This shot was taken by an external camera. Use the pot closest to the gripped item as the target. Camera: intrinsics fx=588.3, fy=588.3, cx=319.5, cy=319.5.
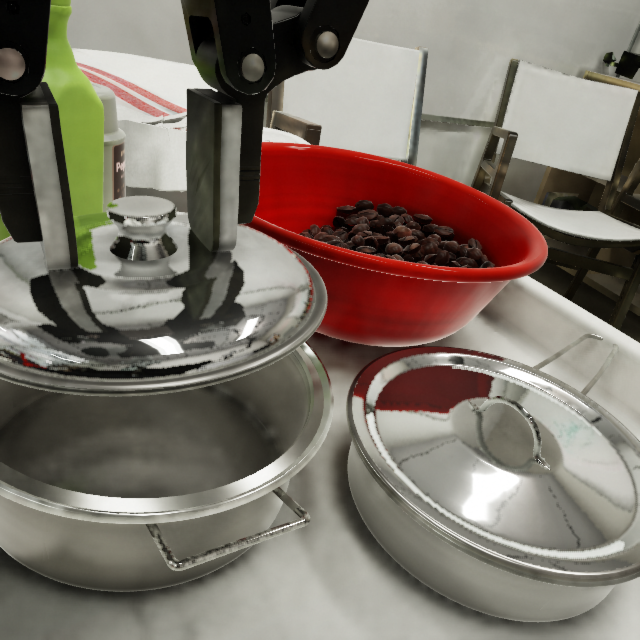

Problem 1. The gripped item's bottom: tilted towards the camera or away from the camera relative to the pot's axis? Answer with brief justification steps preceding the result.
If it were straight, the gripped item would be seen about 61° from end-on
It's seen about 63° from end-on
Its tail end leans 63 - 61 = 2° away from the camera, so its bottom points towards the camera
=> towards
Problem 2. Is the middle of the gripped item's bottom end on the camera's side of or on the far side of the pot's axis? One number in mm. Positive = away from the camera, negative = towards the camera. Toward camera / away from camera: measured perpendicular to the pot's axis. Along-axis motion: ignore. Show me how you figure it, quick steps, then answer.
Bottom at [146, 289], pot at [150, 369]
Gap along the axis ≈ 20.5 mm
Pushed straight on, it lands at [142, 353]
Its miss has a component of 15.4 px away from the camera
Scale that way ≈ 2.12 px/mm
Offset = 15.4 / 2.12 = 7.3 mm
=> 7.3
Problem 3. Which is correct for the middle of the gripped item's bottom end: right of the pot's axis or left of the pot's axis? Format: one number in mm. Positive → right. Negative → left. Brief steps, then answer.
Bottom at [146, 289], pot at [150, 369]
Gap along the axis ≈ 20.5 mm
Pushed straight on, it lands at [142, 353]
Its miss has a component of 9.6 px left
Scale that way ≈ 3.79 px/mm
Offset = 9.6 / 3.79 = 2.5 mm
=> -2.5
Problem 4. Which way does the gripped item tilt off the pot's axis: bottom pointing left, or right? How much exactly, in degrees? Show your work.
Bottom at [146, 289]
20 mm back along its center line: [142, 216]
If it were straight, that would be at [151, 217]
The difference has a component of 9.2 px left
At about 4.26 px/mm, that's 9.2 / 4.26 = 2.2 mm
Its tail end leans asin(2.2 / 20) = 6° that way, so its bottom points right
=> 6 degrees right
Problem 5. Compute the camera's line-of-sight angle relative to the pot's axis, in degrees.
54
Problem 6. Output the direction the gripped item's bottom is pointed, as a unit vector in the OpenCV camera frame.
[-0.10, 0.87, 0.49]
